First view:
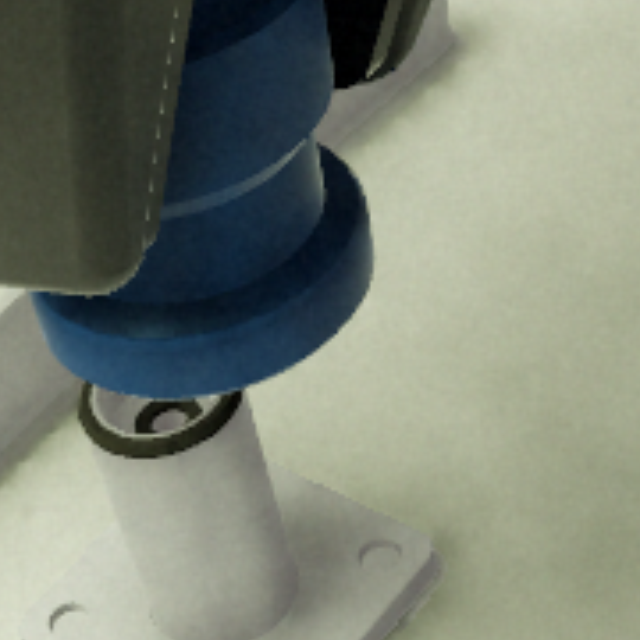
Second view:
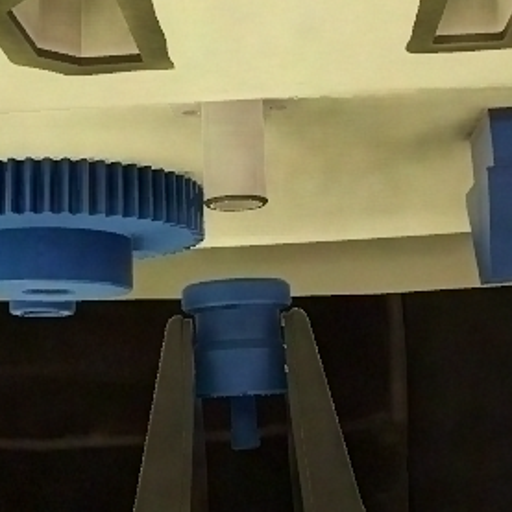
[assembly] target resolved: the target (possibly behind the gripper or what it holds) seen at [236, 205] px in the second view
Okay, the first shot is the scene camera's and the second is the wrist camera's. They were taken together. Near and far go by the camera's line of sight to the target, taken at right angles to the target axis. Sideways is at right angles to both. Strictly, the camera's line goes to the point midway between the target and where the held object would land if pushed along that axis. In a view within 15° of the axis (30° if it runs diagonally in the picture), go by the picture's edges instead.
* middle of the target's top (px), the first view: x=158, y=386
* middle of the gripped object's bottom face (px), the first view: x=207, y=286
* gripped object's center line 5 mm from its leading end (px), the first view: x=185, y=191
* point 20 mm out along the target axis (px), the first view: x=62, y=31
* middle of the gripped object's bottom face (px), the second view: x=235, y=284
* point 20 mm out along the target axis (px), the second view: x=242, y=357
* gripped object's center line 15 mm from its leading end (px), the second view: x=242, y=394
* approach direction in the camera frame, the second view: [-0.03, -0.96, 0.28]
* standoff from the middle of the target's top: 9.7 mm
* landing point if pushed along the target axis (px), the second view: x=232, y=215
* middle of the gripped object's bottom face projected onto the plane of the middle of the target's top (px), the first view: x=249, y=448

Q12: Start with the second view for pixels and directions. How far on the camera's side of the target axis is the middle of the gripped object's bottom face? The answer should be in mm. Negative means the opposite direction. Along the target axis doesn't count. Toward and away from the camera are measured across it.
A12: -6.7

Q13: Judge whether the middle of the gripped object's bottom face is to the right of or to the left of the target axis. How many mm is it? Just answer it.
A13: left, 0.5 mm

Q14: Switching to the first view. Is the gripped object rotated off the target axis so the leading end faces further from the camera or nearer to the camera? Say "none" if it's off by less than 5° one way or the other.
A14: none
